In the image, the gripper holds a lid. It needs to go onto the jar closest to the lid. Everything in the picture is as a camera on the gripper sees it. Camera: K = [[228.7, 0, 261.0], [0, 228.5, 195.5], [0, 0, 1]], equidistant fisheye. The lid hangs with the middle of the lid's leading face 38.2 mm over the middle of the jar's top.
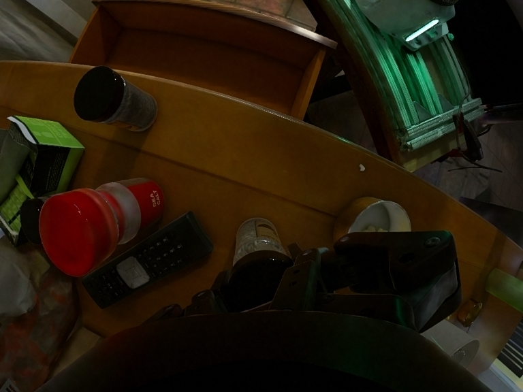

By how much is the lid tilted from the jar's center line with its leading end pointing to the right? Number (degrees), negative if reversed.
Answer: 1
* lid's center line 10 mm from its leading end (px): (265, 291)
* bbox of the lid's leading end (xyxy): [228, 249, 300, 311]
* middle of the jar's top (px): (261, 266)
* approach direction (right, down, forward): [-0.06, -0.15, 0.99]
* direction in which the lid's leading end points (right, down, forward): [-0.05, -0.14, 0.99]
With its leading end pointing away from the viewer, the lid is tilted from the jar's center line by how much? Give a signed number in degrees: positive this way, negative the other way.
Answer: 1
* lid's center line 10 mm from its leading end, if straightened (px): (266, 291)
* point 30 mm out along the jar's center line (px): (263, 286)
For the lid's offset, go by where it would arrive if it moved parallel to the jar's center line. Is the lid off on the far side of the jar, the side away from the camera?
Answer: No
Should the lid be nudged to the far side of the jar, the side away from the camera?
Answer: Yes
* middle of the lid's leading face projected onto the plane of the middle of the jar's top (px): (261, 257)
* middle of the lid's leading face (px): (264, 282)
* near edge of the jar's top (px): (257, 240)
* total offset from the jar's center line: 7.6 mm
